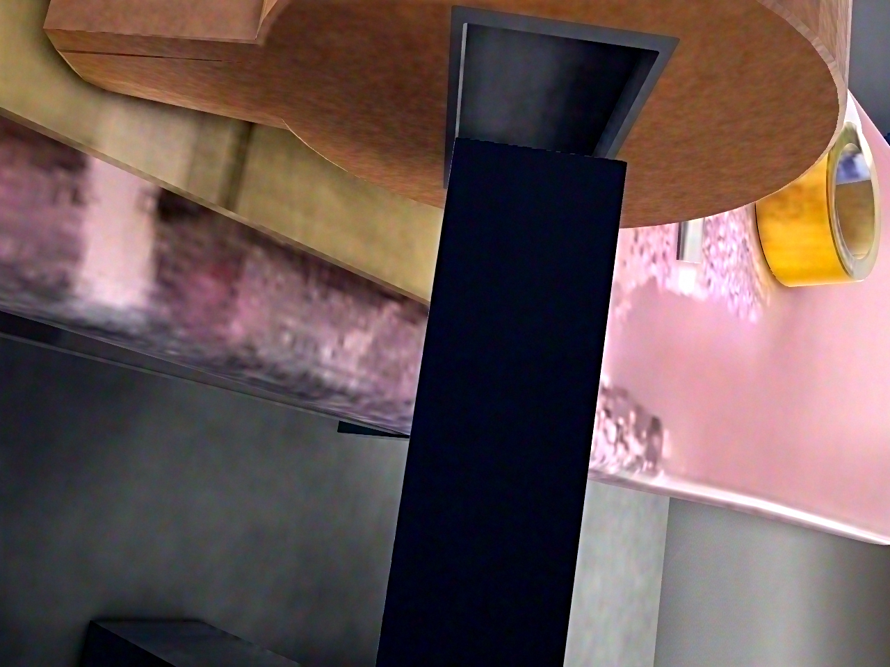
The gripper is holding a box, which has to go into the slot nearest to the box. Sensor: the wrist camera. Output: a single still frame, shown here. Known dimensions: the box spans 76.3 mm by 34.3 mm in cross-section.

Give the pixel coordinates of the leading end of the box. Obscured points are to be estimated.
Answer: (521, 200)
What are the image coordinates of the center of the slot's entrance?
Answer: (534, 130)
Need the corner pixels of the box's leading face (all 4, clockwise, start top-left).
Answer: (455, 135), (628, 160), (566, 244), (449, 227)
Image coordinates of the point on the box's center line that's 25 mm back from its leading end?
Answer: (507, 300)
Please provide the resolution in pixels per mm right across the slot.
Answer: 4.2
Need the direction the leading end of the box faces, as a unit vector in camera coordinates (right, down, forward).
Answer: [0.15, -0.98, 0.10]
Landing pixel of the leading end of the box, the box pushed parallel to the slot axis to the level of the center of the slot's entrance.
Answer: (529, 141)
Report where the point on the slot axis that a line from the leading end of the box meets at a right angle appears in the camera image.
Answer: (526, 191)
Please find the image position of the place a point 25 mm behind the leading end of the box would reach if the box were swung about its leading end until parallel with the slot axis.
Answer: (507, 298)
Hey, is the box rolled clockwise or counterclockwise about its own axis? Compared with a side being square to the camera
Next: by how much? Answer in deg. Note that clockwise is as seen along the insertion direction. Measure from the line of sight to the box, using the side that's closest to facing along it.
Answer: 4° clockwise
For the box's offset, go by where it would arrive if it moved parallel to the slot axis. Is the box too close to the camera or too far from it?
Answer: Too far
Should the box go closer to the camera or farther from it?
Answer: Closer
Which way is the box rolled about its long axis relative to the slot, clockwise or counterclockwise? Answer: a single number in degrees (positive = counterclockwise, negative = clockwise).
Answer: 0
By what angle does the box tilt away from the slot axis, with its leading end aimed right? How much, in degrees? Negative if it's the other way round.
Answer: 0
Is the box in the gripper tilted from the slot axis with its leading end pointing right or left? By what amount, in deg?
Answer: 0°
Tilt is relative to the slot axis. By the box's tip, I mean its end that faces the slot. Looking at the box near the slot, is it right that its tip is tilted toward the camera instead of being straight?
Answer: Yes
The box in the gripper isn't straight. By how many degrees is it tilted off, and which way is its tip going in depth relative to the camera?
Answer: 6°, tip toward the camera
